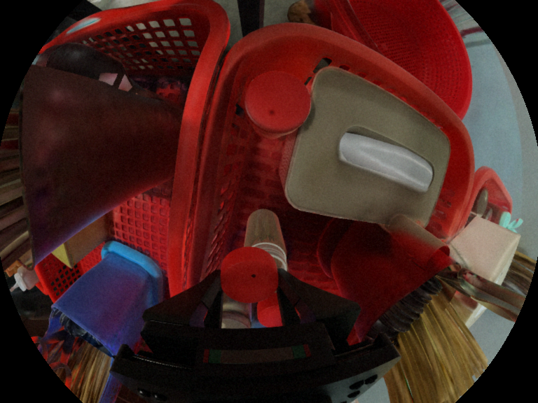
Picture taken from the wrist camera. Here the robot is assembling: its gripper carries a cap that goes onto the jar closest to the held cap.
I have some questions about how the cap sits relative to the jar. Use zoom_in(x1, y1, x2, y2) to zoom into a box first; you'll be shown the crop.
zoom_in(190, 180, 310, 300)
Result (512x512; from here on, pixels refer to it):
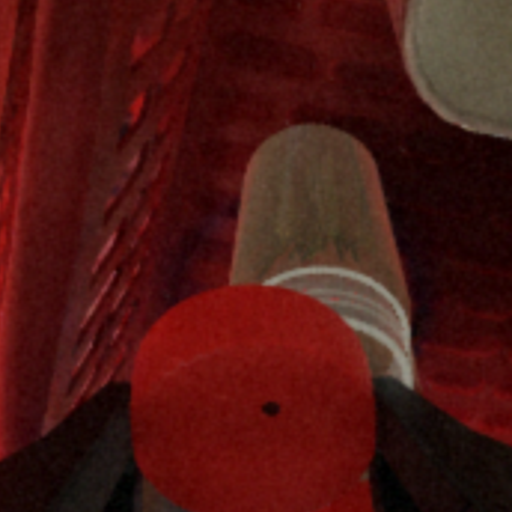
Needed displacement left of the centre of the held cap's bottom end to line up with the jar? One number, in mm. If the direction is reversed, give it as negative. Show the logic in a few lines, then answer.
Leading end at [251, 384], jar at [322, 392]
Gap along the axis ≈ 4.0 mm
Pushed straight on, it lands at [252, 370]
Its miss has a component of 70.2 px left
Scale that way ≈ 5.39 px/mm
Offset = 70.2 / 5.39 = 13.0 mm
So: -13.0
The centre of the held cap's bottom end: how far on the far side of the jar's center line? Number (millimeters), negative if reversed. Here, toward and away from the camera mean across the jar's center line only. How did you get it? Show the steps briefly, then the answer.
Leading end at [251, 384], jar at [322, 392]
Gap along the axis ≈ 4.0 mm
Pushed straight on, it lands at [252, 370]
Its miss has a component of 20.9 px towards the camera
Scale that way ≈ 4.16 px/mm
Offset = 20.9 / 4.16 = 5.0 mm
So: -5.0
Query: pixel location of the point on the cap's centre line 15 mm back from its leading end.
[254, 437]
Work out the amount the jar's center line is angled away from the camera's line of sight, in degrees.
39 deg
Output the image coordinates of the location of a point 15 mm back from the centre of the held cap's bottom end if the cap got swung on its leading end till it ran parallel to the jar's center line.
[247, 438]
